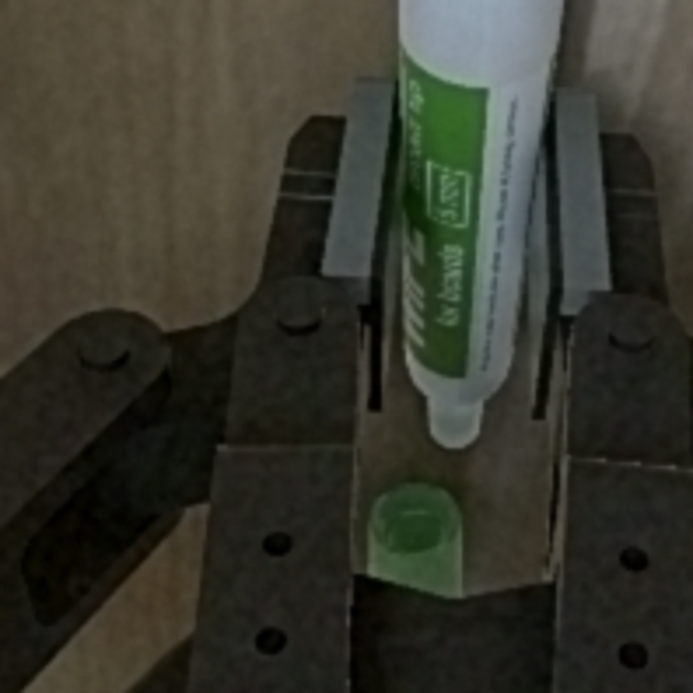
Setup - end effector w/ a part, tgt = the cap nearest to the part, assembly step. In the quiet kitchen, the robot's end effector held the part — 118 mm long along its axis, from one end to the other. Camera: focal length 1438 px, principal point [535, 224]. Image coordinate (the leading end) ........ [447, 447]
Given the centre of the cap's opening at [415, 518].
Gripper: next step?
Tilt the part's back end 11° farther from the camera, pivoting on its leading end. Shift the part 5.4 mm left and 4.4 mm closer to the camera. Then guide it straight in.
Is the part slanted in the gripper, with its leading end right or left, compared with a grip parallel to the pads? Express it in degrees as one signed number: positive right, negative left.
0
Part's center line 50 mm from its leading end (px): [457, 278]
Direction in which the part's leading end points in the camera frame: [-0.08, 0.59, 0.80]
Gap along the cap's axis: 13.8 mm
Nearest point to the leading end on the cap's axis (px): [415, 468]
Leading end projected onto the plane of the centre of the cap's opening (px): [446, 497]
